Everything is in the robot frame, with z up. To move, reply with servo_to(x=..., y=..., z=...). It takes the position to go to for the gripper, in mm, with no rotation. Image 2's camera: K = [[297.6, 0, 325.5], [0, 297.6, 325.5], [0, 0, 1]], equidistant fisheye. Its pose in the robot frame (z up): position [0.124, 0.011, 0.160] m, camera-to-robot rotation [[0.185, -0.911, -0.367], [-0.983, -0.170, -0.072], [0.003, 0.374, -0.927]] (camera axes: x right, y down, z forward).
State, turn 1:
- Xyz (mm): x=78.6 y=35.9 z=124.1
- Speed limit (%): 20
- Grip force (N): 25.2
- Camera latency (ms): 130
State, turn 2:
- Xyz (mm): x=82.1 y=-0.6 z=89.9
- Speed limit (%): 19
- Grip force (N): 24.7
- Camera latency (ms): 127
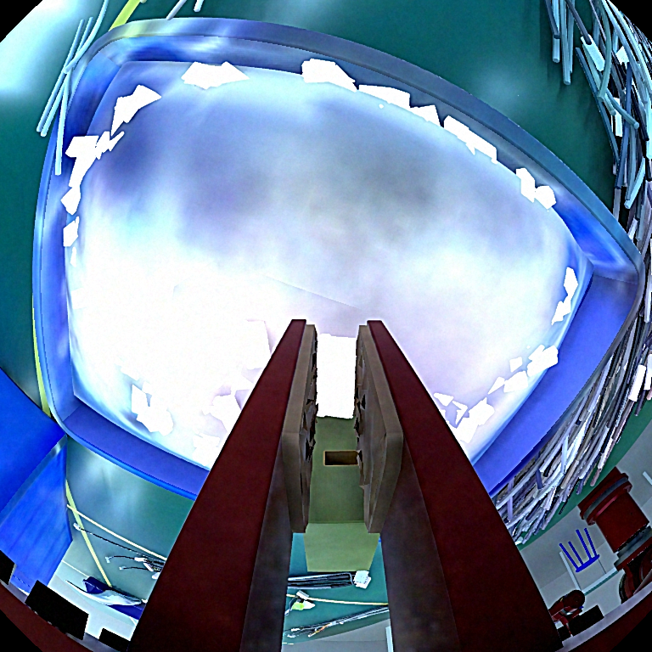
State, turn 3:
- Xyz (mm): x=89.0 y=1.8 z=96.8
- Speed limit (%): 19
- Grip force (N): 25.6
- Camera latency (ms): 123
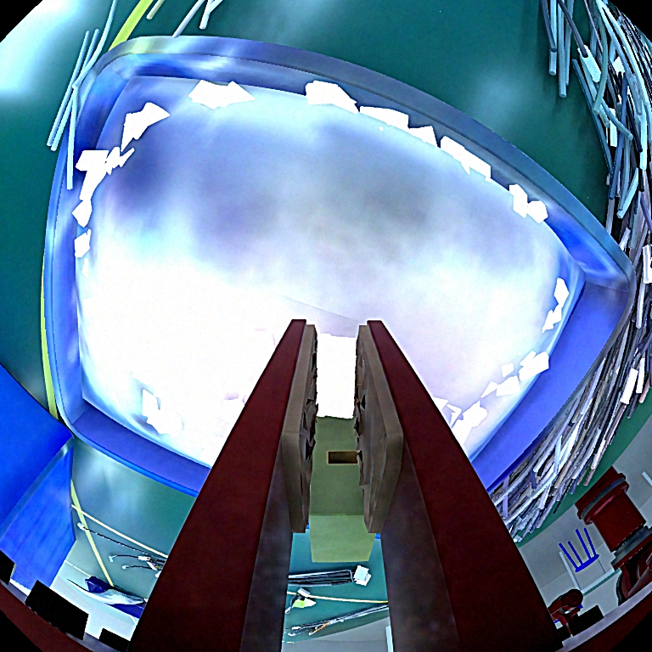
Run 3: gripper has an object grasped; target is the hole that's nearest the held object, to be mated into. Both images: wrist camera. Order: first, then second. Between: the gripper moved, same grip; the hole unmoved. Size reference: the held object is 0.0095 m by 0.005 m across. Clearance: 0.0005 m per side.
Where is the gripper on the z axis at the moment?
96.8 mm
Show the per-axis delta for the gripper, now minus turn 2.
x=6.9 y=2.4 z=6.9
